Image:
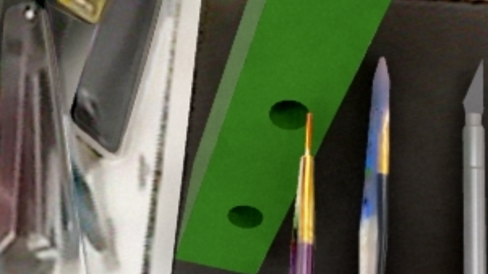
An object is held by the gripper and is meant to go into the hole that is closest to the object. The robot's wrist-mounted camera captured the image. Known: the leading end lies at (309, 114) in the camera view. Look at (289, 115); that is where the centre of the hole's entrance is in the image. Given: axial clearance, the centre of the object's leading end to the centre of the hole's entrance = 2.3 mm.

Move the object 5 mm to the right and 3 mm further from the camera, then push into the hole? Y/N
No. That move goes the wrong way. Swing the object's tail end 14° nearer to the camera, pivoting on its leading end. Move the object 5 mm to the left and 3 mm further from the camera. Then slide it straight in.
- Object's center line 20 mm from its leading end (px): (306, 182)
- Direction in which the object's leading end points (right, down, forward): [0.01, -0.87, 0.49]
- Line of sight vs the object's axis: 56°
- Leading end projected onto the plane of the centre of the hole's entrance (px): (310, 108)
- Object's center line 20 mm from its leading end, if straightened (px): (306, 170)
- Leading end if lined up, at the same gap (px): (289, 121)
